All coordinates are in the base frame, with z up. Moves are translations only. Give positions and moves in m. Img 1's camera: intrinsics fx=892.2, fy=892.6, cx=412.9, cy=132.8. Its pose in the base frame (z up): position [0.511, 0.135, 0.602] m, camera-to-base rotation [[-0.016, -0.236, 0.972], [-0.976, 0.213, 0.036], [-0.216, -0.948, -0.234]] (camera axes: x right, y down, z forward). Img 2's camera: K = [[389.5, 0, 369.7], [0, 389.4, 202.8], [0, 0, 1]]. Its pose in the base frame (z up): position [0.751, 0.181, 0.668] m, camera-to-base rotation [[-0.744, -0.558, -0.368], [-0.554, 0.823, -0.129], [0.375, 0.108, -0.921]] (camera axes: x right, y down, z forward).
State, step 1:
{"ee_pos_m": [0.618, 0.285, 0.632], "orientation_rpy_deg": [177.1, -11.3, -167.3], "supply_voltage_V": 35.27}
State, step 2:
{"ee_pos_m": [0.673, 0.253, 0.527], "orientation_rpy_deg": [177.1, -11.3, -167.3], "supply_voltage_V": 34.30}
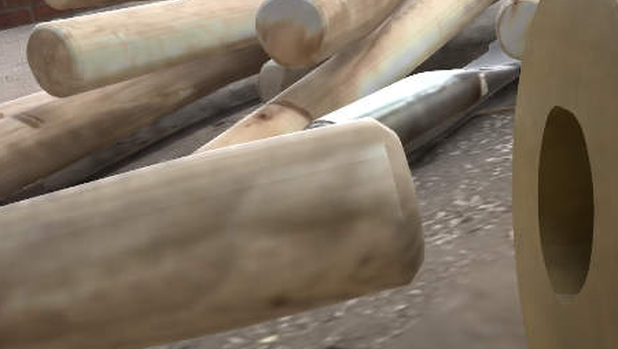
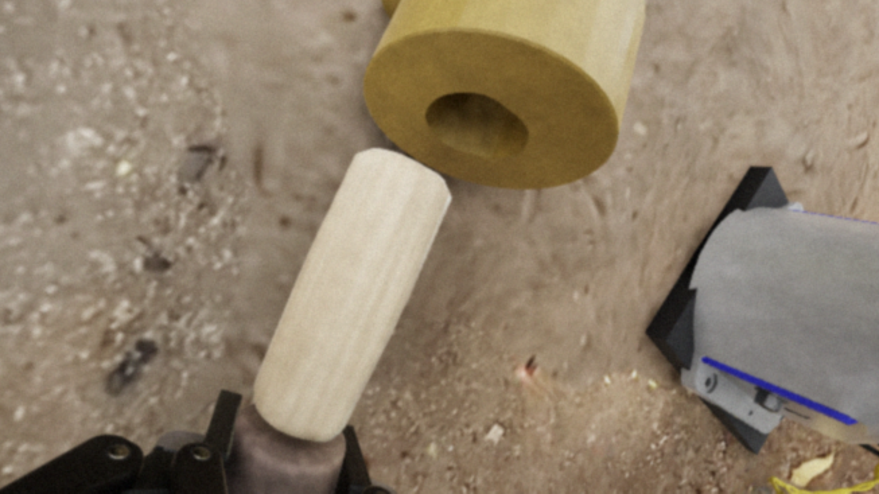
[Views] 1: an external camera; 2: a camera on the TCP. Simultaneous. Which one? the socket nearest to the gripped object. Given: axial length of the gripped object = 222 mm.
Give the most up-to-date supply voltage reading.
34.30 V
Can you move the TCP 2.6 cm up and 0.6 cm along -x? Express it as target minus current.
[-0.006, 0.000, 0.026]
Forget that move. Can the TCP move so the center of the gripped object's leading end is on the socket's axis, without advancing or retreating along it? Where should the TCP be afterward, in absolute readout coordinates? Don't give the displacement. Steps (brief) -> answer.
Now at [0.673, 0.253, 0.527]
Move by [-0.020, -0.003, 0.003]
x: 0.673 - 0.020 = 0.653
y: 0.253 - 0.003 = 0.250
z: 0.527 + 0.003 = 0.530
=> [0.653, 0.250, 0.530]
